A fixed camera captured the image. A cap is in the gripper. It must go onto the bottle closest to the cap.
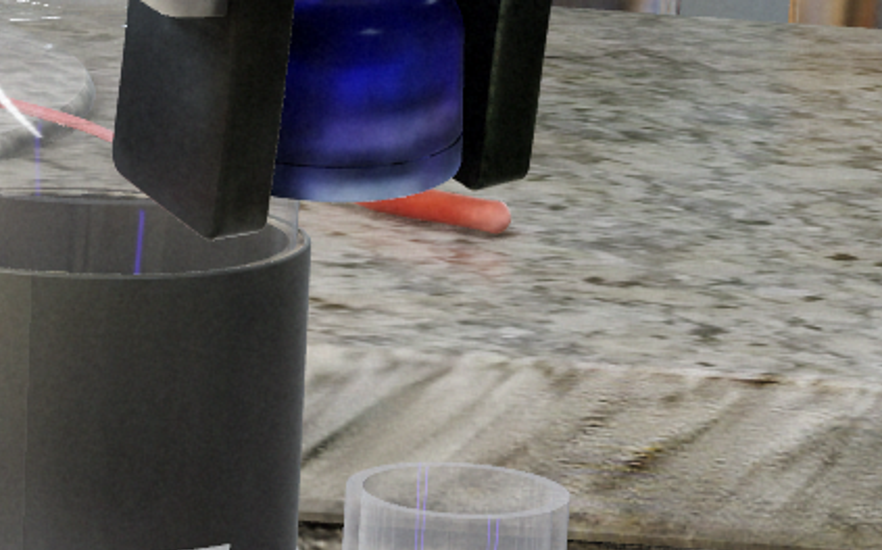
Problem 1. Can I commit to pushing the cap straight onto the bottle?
No. Tilt the cap's upper end 8.5° away from the camera, pivoting on its bottom. Move the cap 17 mm right and 6 mm toward the camera. Then push it straight on.
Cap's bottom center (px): (324, 158)
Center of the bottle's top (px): (458, 489)
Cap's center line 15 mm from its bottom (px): (329, 29)
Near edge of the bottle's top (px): (458, 518)
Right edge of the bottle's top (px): (571, 494)
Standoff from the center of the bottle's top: 36 mm
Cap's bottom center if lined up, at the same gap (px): (476, 176)
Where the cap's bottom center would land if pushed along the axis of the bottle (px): (309, 467)
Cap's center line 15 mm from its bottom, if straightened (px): (330, 25)
